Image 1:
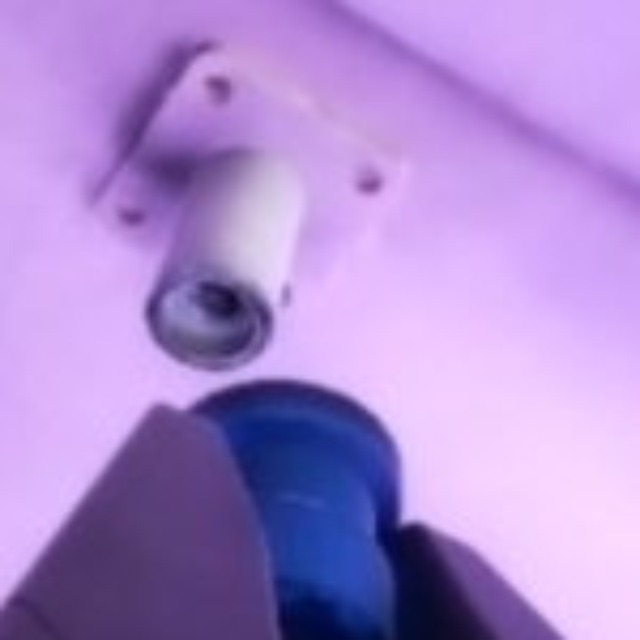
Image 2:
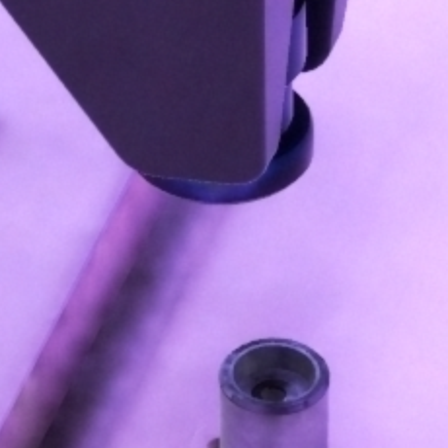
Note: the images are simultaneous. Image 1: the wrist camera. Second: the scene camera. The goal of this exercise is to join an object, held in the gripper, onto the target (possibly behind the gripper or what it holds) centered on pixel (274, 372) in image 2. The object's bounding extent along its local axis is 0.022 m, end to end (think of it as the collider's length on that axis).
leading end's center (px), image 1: (280, 470)
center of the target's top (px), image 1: (207, 322)
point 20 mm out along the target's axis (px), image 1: (141, 540)
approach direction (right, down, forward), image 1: [0.09, -0.50, 0.86]
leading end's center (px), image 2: (222, 154)
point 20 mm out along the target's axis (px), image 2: (276, 171)
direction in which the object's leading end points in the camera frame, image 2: [0.03, 0.84, 0.55]
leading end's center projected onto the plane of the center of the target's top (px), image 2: (221, 316)
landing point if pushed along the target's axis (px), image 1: (317, 300)
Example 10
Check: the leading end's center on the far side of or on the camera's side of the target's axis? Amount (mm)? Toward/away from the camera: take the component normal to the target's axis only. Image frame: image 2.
far side, 6 mm
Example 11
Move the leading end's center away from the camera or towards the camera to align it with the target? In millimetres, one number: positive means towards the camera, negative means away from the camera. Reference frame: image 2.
6
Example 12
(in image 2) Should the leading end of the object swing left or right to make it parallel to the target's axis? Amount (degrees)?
left, 0.8 degrees
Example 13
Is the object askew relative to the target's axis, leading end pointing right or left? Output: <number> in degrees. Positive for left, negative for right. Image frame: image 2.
-0.8
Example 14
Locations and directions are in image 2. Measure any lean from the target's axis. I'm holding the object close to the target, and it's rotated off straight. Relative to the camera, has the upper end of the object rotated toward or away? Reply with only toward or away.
away
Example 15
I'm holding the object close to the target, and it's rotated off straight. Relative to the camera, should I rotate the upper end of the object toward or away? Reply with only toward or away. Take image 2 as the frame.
toward
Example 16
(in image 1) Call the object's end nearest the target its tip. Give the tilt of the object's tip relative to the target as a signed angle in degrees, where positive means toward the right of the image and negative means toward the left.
-5.5°
